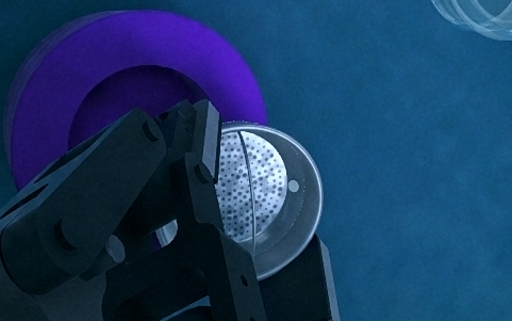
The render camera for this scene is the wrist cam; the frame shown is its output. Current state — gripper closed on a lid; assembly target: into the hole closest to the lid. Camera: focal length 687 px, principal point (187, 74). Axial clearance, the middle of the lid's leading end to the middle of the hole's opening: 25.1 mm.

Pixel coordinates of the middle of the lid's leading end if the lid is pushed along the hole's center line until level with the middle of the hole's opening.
(202, 170)
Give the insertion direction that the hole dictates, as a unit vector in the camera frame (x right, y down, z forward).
[-0.31, -0.09, 0.95]
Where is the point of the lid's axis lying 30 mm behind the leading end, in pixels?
(253, 231)
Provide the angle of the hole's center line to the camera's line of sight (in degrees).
18 degrees
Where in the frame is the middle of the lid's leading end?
(228, 187)
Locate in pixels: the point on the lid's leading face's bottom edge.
(226, 248)
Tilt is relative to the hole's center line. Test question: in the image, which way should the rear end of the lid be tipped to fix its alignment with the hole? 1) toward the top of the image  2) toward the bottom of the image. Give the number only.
1
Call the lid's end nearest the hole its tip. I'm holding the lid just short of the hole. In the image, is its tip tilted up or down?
Up
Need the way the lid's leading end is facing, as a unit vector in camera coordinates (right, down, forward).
[-0.17, -0.24, 0.96]
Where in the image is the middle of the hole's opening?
(147, 143)
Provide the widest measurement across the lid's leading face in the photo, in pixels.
134 px
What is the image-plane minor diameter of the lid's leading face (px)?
121 px
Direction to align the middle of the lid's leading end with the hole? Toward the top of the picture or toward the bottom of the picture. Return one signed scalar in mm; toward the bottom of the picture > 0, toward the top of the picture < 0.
-10.5
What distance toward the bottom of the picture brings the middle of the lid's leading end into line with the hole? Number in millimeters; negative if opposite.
-10.5
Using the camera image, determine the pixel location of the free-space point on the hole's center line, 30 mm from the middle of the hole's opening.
(172, 162)
